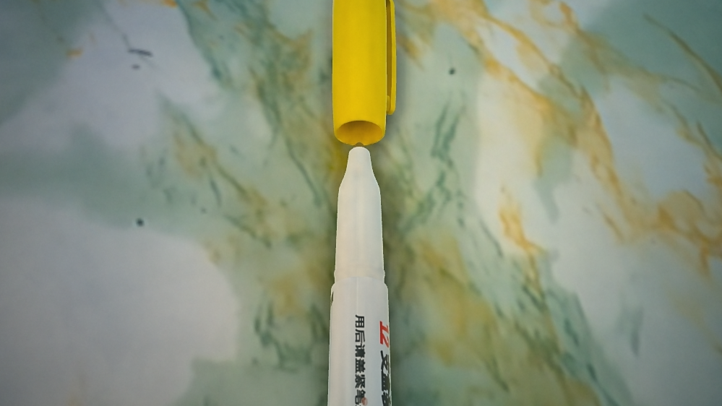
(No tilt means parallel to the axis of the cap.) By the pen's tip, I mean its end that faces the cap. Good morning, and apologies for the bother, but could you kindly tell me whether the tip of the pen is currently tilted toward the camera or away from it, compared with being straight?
Away
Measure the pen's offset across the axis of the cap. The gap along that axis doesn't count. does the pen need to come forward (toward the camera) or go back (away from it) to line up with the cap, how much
back, 1.6 mm
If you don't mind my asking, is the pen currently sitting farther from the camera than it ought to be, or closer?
closer
